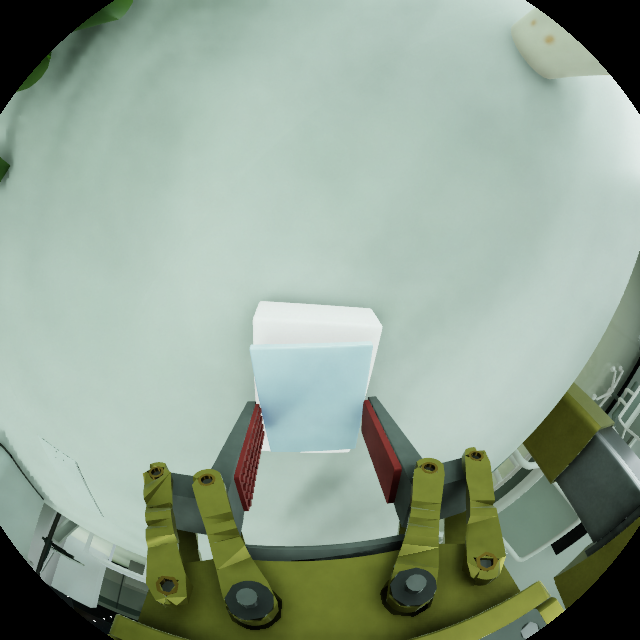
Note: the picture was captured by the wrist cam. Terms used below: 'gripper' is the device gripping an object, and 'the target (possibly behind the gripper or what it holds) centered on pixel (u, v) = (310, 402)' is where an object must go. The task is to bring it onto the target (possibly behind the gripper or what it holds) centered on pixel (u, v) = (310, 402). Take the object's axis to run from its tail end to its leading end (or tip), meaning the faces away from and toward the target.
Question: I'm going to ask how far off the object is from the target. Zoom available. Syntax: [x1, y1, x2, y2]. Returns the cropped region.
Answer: [180, 240, 500, 560]
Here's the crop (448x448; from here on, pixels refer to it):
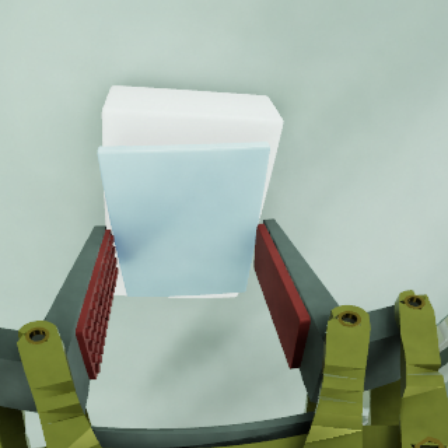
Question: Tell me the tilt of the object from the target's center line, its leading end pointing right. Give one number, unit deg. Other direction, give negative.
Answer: 1
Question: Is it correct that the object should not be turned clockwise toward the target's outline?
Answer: No
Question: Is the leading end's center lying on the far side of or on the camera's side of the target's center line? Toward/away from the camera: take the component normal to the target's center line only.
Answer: Camera's side
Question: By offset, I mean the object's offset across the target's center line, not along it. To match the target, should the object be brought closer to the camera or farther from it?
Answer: Farther
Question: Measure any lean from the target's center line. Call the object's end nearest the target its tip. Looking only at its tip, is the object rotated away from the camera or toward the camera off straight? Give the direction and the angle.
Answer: Toward the camera, 4°
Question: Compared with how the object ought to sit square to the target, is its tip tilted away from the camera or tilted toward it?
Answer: Toward it
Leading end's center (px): [185, 232]
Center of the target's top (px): [183, 226]
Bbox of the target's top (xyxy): [100, 108, 285, 298]
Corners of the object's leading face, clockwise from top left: [98, 145], [268, 140], [244, 286], [127, 291]
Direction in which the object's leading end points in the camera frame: [-0.07, -0.49, 0.87]
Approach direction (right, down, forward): [-0.07, -0.42, 0.90]
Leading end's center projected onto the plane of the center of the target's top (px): [184, 215]
